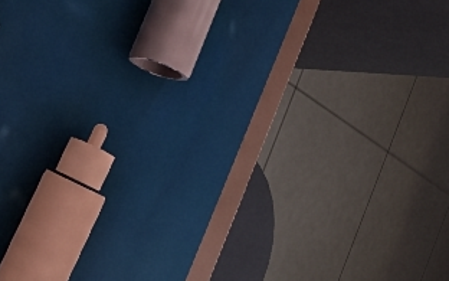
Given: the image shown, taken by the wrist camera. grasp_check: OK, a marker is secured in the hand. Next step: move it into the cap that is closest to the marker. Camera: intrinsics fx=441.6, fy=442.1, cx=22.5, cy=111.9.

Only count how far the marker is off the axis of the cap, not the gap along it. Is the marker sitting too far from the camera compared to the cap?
No
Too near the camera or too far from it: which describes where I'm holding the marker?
Too near the camera.
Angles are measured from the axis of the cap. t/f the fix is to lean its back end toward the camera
false
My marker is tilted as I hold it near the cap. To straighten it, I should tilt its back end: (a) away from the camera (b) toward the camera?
a
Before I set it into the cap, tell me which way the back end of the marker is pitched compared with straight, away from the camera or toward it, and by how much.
Toward the camera by 4°
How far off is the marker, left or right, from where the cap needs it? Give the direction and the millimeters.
5.5 mm left
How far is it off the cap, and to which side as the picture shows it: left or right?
5.5 mm to the left
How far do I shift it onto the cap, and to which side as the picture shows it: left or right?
5.5 mm to the right
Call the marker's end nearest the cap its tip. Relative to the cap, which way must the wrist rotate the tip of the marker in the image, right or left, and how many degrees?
Left, 3 degrees
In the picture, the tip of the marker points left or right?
right
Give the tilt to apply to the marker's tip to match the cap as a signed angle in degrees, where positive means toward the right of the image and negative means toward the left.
-3°
